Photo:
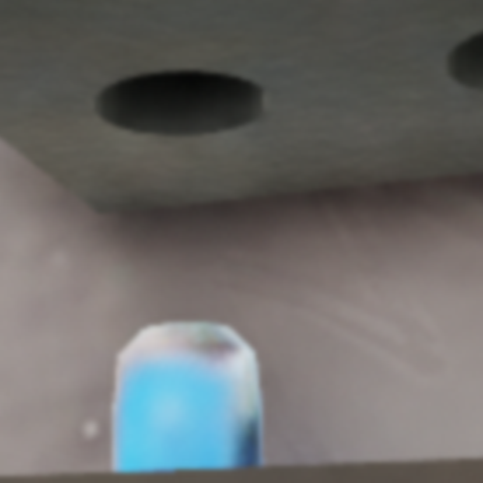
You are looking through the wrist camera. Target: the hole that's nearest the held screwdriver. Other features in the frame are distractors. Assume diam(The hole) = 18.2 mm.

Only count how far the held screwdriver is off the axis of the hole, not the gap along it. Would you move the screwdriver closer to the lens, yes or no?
No
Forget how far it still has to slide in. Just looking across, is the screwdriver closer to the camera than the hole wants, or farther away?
closer
